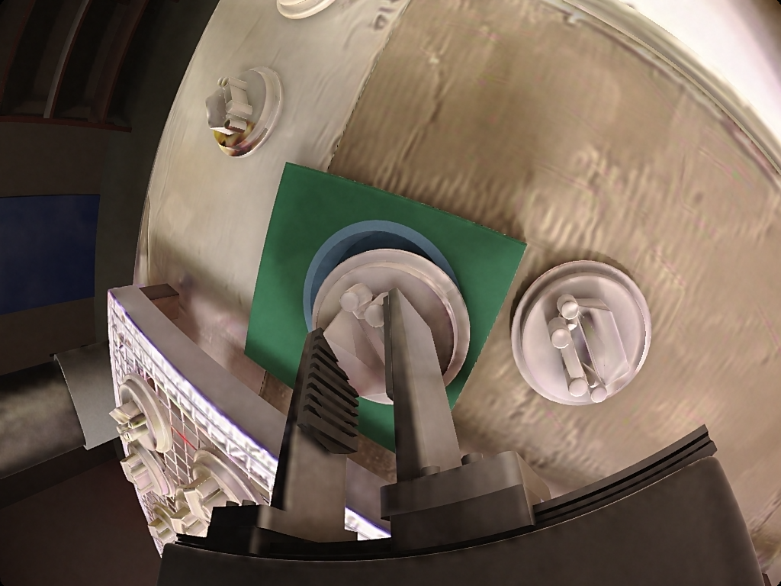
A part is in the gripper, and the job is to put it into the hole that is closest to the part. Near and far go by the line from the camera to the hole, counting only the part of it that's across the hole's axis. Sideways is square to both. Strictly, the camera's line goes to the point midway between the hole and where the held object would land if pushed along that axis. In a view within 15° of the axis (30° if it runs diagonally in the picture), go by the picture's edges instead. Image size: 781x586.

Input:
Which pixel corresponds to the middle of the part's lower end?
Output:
(388, 329)

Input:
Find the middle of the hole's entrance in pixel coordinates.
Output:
(374, 311)

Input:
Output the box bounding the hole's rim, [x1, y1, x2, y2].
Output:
[310, 230, 452, 385]

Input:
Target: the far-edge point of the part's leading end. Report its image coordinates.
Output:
(327, 359)

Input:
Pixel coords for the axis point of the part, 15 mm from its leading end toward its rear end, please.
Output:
(379, 341)

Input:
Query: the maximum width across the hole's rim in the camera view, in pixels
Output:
158

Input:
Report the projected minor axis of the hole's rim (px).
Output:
138

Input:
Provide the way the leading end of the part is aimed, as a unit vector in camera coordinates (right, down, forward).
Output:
[0.24, -0.20, 0.95]

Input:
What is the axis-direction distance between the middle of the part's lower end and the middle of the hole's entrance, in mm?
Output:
9.7

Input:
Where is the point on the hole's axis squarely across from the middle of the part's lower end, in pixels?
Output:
(364, 315)

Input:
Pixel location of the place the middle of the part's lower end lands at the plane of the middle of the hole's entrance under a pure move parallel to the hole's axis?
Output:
(397, 324)

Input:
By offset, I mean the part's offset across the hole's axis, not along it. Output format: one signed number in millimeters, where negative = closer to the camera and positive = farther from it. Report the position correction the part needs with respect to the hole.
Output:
7.9

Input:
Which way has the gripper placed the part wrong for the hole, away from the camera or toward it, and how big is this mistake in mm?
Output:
Toward the camera, 7.9 mm.

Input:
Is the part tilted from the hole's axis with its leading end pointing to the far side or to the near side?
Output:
far side

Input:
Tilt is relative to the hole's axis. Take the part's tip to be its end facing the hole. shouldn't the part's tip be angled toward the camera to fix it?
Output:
yes

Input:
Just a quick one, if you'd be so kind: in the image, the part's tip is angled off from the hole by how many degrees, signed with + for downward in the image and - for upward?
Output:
-7°

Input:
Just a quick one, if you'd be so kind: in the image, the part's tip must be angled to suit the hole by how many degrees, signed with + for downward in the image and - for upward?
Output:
+7°
